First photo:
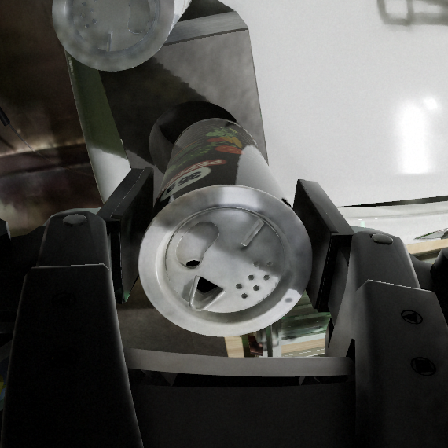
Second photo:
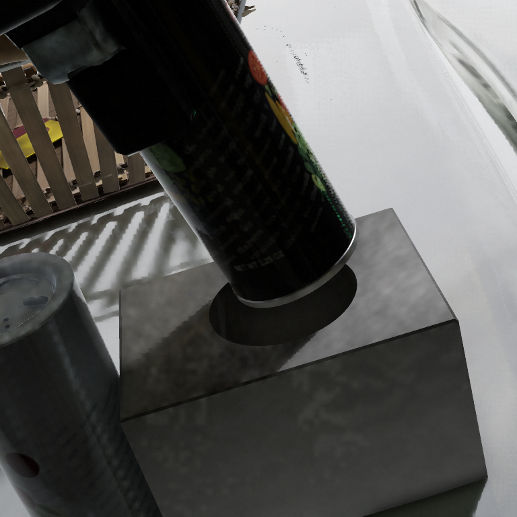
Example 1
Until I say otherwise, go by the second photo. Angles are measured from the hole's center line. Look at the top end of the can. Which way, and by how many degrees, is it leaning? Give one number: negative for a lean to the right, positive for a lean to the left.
+14°

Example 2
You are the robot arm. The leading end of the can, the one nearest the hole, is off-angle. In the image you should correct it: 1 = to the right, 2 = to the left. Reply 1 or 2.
2

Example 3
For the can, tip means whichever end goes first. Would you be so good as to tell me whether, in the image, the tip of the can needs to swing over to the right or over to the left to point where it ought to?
It needs to swing 14° over to the left.

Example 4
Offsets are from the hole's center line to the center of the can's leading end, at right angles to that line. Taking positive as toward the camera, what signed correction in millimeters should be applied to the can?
+7.3 mm

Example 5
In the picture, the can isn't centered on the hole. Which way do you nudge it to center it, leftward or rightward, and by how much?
Leftward, 7.0 mm

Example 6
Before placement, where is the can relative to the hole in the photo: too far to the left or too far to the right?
It's too far to the right.
